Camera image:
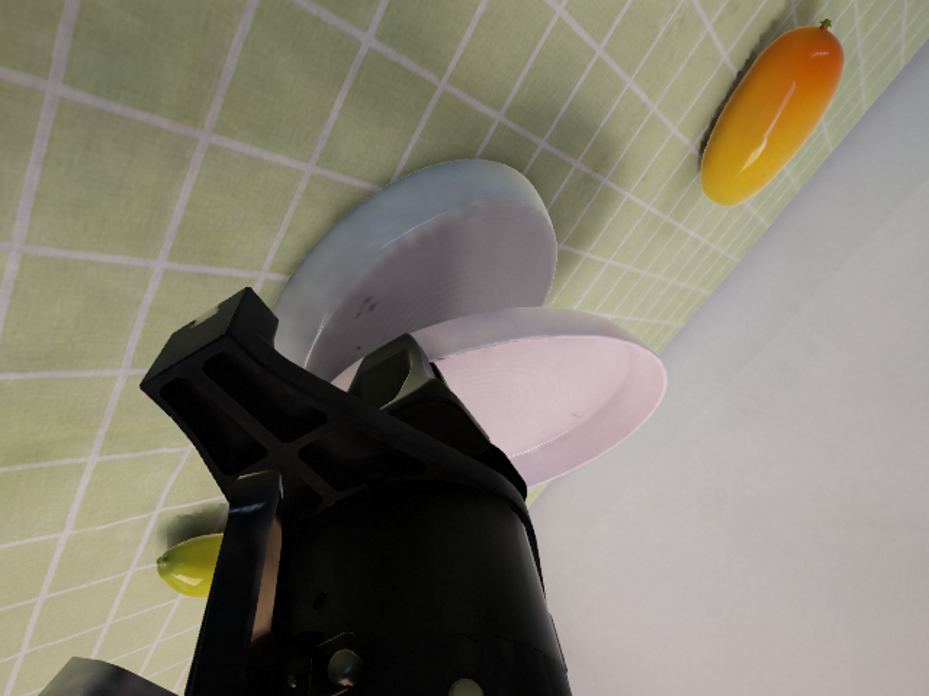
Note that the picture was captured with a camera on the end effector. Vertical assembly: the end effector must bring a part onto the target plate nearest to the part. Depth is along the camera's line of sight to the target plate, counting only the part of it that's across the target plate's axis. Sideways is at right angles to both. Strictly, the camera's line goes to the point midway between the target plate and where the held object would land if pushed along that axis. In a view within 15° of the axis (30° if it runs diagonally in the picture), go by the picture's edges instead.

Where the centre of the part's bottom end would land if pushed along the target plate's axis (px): [432, 360]
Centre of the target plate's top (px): [443, 341]

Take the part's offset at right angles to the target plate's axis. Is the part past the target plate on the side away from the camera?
Yes

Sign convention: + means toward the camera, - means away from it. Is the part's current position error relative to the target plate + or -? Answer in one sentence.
The error is -.
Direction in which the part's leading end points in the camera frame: [-0.24, -0.82, 0.52]
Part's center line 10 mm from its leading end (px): [479, 423]

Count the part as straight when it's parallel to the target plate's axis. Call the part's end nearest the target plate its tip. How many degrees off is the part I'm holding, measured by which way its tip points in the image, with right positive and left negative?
23.9°

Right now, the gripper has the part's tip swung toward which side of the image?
Right
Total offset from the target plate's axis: 13.4 mm
